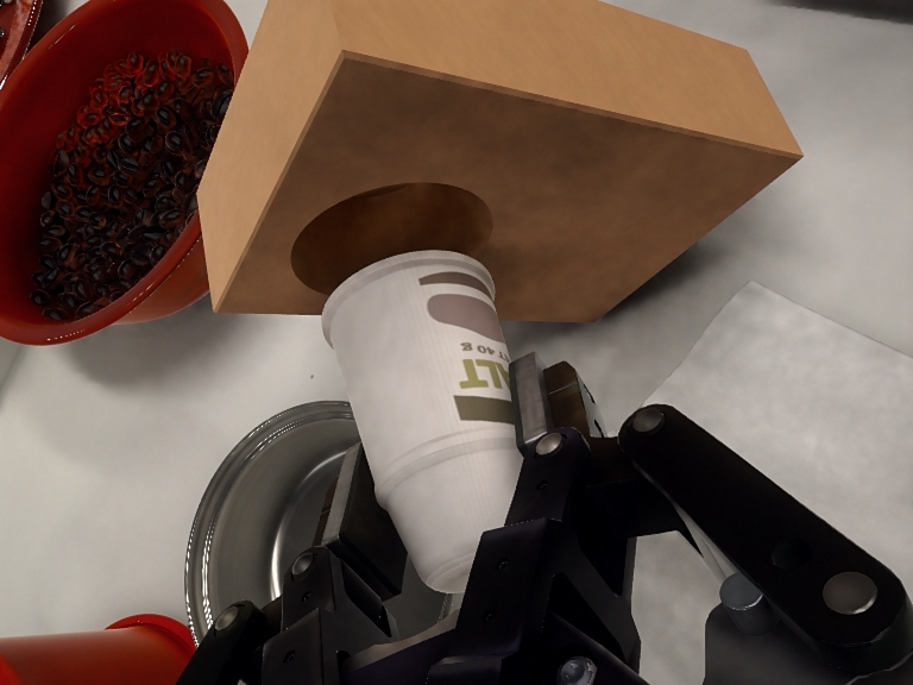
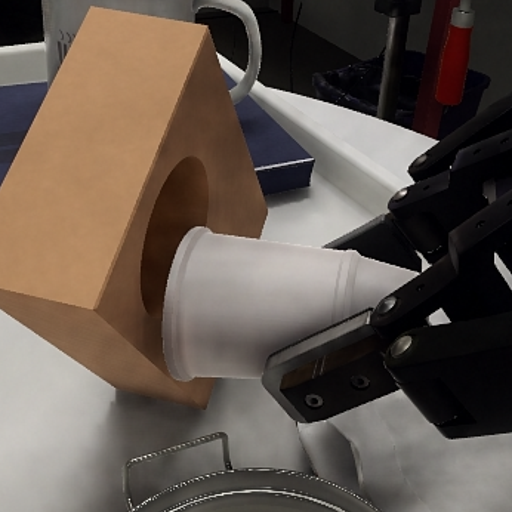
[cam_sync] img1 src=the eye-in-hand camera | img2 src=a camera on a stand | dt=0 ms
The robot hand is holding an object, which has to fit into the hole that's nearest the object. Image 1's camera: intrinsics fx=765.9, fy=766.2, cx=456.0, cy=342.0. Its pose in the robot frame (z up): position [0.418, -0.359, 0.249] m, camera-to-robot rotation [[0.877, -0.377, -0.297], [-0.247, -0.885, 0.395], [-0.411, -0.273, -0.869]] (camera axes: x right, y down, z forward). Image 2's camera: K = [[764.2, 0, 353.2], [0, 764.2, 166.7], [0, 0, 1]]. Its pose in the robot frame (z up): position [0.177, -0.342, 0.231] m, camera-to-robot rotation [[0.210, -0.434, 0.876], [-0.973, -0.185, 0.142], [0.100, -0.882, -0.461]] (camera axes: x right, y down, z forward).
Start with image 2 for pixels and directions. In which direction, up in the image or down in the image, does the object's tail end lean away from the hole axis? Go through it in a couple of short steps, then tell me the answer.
Leading end at (189, 302)
30 mm back along its center line: (287, 310)
If it were straight, that would be at (285, 323)
The difference has a component of 12.9 px up in the image
At about 3.44 px/mm, that's 12.9 / 3.44 = 3.8 mm
Its tail end leans asin(3.8 / 30) = 7° that way, so its leading end points down in the image
So: up
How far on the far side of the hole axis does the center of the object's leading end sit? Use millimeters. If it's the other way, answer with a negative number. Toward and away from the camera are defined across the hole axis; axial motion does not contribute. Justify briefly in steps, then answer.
Image 2: leading end at (189, 302), hole at (177, 236)
Image 1: leading end at (408, 306), hole at (394, 247)
Let g be the gap along the axis, d the offset away from image 2's camera, and s the offset downward in image 2
s ≈ 18.3 mm
In image 2 it looks 8.0 mm out along the axis: 0.94 g + 0.34 d - 0.01 s = 8.0
In image 1 it looks -0.3 mm across the axis (right is positive): 0.96 d - 0.28 s = -0.3
Solving: g = 6.9 mm, d = 5.0 mm
So: 5.0
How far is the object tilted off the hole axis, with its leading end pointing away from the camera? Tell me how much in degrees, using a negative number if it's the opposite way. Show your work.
If it were straight, the object would be seen about 72° from end-on
It's seen about 72° from end-on
Its tail end leans 72 - 72 = 0°
So: 0
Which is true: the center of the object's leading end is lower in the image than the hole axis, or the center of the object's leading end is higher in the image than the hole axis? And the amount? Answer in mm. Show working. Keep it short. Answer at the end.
Leading end at (189, 302), hole at (177, 236)
Gap along the axis ≈ 7.0 mm
Pushed straight in, it lands at (168, 297)
Its miss has a component of 61.4 px down in the image
Scale that way ≈ 3.36 px/mm
Offset = 61.4 / 3.36 = 18.3 mm
So: lower, 18.3 mm
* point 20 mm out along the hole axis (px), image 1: (412, 319)
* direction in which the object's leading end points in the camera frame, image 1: [-0.27, -0.82, 0.50]
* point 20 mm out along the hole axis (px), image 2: (240, 250)
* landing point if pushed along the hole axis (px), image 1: (402, 283)
